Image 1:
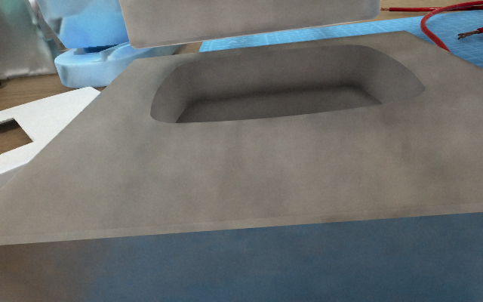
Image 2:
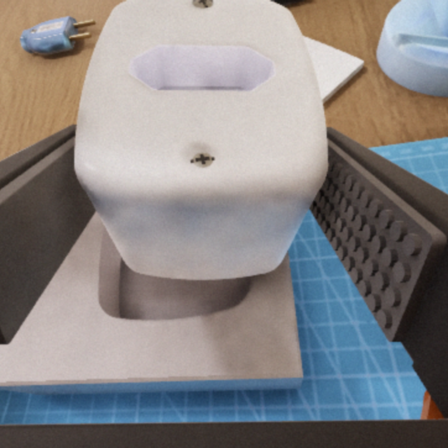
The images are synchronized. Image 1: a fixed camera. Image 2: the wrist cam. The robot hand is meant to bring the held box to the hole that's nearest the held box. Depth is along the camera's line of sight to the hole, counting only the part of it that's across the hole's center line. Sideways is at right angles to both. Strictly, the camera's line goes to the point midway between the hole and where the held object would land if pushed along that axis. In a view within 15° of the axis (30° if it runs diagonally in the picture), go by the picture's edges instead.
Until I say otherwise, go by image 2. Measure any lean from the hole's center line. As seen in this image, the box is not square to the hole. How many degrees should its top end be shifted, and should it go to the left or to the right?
12 degrees, to the left

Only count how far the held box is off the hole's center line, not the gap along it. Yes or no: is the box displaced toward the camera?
No

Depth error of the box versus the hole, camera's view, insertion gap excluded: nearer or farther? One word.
farther

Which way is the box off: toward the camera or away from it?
Away from the camera, 1.5 mm.

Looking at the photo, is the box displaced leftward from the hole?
No

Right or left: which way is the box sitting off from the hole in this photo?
right
